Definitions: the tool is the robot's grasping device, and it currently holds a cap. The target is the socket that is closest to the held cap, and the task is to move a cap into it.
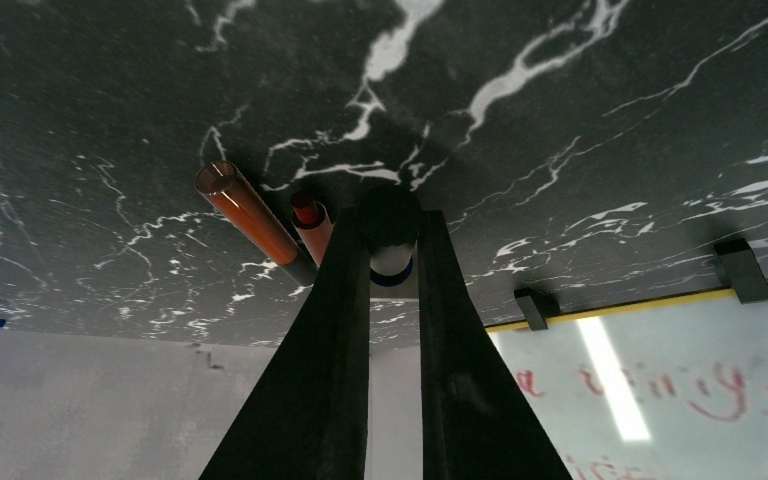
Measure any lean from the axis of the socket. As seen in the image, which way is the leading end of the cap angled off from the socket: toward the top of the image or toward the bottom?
bottom
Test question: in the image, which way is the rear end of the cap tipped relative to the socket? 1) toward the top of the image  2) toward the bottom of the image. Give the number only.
1
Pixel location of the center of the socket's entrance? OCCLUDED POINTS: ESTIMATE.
[387, 261]
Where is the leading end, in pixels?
[388, 254]
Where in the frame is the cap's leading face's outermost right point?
[410, 254]
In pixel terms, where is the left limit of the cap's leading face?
[366, 254]
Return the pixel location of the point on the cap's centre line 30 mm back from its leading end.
[389, 227]
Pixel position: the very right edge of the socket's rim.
[409, 261]
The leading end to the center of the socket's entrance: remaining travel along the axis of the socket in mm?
Can't tell exactly from nearly end-on: probably 5 to 18 mm. A side view would settle it.
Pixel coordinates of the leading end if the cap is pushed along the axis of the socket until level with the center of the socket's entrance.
[387, 261]
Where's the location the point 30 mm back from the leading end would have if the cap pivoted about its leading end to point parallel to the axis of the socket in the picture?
[390, 232]
